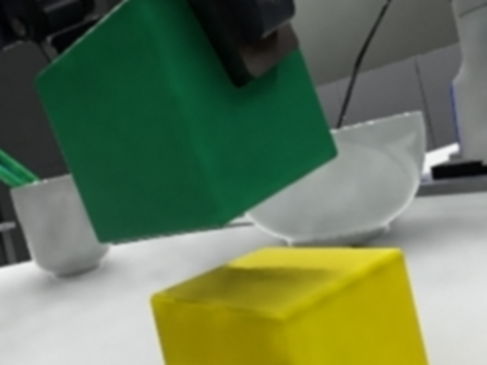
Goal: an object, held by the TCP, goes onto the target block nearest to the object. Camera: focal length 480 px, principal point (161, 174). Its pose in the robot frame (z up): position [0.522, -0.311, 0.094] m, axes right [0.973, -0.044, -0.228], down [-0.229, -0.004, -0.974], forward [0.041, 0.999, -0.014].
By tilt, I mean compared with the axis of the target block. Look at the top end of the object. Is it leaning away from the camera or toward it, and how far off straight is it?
Toward the camera, 3.4 degrees

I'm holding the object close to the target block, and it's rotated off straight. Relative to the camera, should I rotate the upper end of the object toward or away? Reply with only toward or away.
away

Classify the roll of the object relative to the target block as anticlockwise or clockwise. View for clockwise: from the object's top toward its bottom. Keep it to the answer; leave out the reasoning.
anticlockwise

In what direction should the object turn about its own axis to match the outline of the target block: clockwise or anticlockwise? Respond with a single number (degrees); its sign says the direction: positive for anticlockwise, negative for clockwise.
-4.6

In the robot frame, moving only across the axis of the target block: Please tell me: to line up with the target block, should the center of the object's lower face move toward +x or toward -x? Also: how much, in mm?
+x, 9.4 mm

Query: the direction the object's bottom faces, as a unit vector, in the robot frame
[0.14, 0.03, -0.99]

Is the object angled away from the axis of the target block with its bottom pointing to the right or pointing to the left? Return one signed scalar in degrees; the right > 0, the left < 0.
+7.7

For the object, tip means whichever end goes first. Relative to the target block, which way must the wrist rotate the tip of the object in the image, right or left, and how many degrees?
Left, 7.7 degrees

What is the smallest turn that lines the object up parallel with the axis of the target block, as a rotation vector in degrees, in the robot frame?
[-2, 8, 0]

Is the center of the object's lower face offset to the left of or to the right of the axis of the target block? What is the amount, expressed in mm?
left, 9.5 mm

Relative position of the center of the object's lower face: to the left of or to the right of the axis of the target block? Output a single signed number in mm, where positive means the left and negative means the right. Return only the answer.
+9.5

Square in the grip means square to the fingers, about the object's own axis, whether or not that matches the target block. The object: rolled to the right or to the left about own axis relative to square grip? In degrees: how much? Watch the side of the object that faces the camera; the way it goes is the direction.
right, 1.3 degrees

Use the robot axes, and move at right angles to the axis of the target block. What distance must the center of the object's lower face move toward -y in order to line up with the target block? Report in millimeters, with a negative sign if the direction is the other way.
+1.5

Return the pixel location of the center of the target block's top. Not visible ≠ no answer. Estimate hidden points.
(269, 272)

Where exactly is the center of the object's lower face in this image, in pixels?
(216, 202)

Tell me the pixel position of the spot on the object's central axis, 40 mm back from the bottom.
(162, 63)

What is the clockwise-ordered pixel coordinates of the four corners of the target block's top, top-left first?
(145, 295), (264, 246), (405, 246), (278, 316)

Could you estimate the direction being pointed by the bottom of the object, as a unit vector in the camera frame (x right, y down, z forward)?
[0.36, 0.93, 0.05]

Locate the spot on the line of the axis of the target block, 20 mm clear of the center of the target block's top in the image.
(252, 199)

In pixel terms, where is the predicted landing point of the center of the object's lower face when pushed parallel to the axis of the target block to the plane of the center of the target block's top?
(234, 279)

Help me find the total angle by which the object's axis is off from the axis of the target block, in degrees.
8.4 degrees
